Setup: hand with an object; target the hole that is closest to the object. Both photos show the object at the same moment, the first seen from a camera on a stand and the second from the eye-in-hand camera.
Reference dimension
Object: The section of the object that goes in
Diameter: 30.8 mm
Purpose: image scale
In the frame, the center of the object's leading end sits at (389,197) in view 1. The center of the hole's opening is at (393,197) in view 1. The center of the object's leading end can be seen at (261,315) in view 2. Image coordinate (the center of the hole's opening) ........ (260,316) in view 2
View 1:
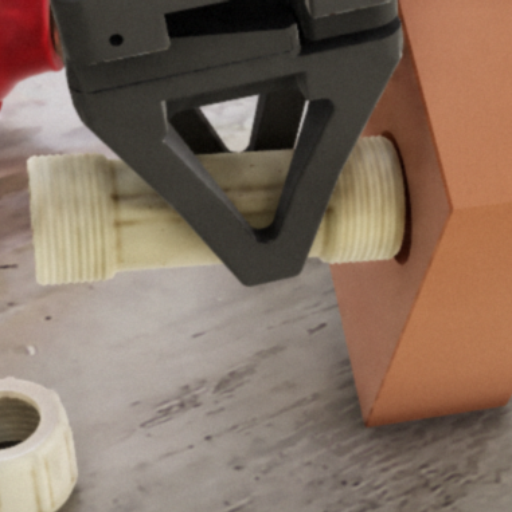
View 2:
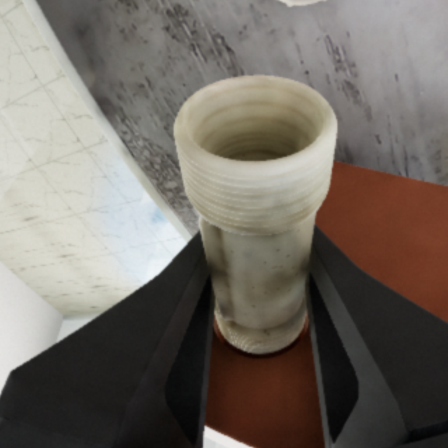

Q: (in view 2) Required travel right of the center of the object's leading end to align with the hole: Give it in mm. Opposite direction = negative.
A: -0.1
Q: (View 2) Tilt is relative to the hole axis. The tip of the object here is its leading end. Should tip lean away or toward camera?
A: toward
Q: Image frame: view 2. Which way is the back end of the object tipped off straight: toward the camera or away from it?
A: The back end is tipped toward the camera.
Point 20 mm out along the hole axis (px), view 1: (314,207)
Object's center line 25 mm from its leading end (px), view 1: (290,203)
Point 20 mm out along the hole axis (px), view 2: (259,288)
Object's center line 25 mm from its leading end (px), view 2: (260,282)
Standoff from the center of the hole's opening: 1.0 mm
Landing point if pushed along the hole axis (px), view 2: (261,316)
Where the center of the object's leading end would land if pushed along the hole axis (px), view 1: (393,197)
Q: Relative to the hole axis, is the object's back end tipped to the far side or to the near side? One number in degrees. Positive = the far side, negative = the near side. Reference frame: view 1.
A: -1.5
